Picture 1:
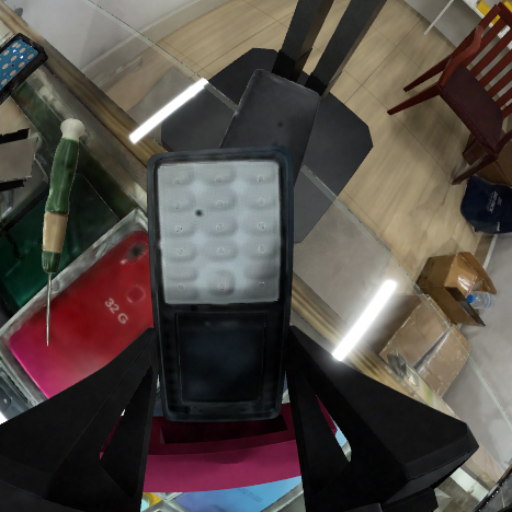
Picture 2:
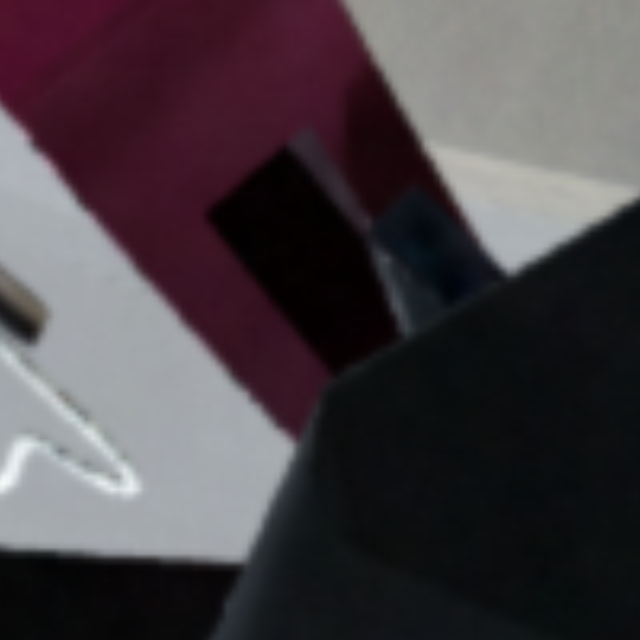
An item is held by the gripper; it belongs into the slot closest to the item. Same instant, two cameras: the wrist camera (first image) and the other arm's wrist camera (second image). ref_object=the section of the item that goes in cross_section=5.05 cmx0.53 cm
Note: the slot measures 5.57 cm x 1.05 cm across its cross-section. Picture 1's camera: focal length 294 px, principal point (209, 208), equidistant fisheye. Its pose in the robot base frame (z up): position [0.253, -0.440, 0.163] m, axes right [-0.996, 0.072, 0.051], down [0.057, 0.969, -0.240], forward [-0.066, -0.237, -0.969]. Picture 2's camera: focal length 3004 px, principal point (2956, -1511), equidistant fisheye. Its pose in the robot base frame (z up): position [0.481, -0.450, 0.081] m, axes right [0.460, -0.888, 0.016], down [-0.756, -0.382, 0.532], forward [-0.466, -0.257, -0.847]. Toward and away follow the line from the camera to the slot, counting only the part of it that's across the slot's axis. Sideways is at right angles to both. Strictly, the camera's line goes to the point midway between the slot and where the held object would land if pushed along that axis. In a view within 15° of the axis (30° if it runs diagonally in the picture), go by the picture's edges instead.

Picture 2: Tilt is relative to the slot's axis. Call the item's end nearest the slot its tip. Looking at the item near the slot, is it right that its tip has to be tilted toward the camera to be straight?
No
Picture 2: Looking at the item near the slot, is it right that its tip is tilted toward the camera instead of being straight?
Yes
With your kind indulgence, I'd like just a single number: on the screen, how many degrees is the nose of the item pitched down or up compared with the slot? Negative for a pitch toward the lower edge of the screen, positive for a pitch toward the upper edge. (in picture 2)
-5°
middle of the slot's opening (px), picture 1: (223, 431)
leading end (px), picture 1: (221, 418)
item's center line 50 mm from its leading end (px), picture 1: (220, 323)
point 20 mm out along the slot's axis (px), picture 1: (222, 403)
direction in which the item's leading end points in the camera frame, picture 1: [0.03, 1.00, 0.06]
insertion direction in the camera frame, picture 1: [0.05, 0.99, 0.16]
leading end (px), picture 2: (425, 320)
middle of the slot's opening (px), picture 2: (349, 299)
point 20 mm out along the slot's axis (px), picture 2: (531, 507)
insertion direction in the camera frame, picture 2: [-0.82, -0.56, 0.09]
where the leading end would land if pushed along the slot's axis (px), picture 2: (381, 268)
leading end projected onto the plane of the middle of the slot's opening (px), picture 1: (221, 425)
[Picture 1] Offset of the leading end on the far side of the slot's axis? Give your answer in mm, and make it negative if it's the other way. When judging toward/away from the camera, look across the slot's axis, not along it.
3.6
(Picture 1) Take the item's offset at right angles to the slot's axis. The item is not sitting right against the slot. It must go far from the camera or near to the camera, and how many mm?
Near to the camera, by 3.6 mm.
